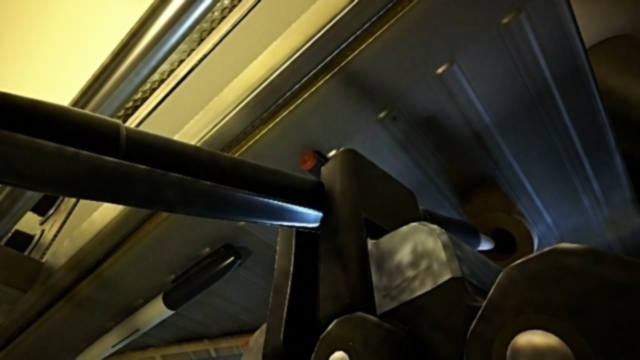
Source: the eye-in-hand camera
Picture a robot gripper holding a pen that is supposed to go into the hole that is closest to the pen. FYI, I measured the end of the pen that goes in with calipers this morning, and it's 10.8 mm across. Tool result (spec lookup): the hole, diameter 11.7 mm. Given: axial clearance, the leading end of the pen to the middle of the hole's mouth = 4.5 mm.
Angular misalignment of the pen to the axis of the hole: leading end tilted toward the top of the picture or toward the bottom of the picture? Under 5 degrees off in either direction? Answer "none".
down
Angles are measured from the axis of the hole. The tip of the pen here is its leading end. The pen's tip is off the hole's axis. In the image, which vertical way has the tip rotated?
Down
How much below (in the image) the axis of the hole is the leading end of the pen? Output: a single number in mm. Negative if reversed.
-0.2
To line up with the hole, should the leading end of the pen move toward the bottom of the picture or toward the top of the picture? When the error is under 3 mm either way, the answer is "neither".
neither
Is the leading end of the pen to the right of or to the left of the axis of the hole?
left
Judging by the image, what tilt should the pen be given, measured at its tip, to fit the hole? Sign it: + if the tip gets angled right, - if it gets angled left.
-14°
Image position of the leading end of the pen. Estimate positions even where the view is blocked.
[490, 244]
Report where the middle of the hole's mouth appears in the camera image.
[497, 244]
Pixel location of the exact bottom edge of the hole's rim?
[498, 261]
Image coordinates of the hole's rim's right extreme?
[516, 244]
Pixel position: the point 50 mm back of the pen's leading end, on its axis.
[410, 226]
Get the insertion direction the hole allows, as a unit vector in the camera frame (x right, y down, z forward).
[0.52, 0.09, 0.85]
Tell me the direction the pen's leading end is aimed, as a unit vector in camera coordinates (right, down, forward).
[0.71, 0.20, 0.67]
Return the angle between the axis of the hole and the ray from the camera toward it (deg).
7 degrees
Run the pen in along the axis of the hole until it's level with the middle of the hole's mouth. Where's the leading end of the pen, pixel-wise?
[492, 243]
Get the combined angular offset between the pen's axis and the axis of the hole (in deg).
16 degrees
